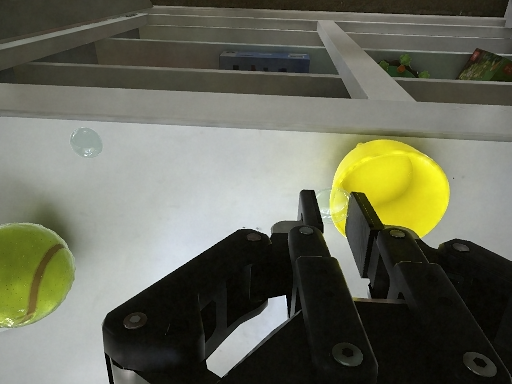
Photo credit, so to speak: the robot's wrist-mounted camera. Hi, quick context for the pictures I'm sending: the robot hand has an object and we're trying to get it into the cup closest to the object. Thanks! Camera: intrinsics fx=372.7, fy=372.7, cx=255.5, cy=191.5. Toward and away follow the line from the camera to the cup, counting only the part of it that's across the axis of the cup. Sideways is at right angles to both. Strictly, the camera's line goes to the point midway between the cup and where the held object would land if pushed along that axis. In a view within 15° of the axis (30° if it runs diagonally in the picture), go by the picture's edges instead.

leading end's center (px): [330, 201]
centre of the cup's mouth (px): [388, 203]
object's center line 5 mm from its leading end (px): [331, 208]
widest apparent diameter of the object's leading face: 42 px
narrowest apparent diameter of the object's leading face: 32 px
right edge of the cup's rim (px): [445, 187]
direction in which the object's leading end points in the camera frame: [0.05, -0.60, 0.80]
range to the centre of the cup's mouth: 20.0 cm
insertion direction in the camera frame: [0.08, -0.49, 0.87]
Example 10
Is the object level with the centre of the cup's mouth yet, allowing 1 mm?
no
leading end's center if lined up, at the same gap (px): [397, 223]
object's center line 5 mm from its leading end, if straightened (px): [331, 207]
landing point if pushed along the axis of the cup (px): [326, 183]
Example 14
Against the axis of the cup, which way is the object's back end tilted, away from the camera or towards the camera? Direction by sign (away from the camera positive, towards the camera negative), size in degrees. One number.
7
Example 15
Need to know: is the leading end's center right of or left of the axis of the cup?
left
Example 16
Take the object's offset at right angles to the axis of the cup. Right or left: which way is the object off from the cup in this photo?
It's off to the left.
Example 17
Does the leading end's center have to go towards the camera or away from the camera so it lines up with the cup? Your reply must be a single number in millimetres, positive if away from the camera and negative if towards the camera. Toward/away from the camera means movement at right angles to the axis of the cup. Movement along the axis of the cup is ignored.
21.3
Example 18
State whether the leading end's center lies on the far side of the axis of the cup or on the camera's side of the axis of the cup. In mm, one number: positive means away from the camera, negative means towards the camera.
-21.3
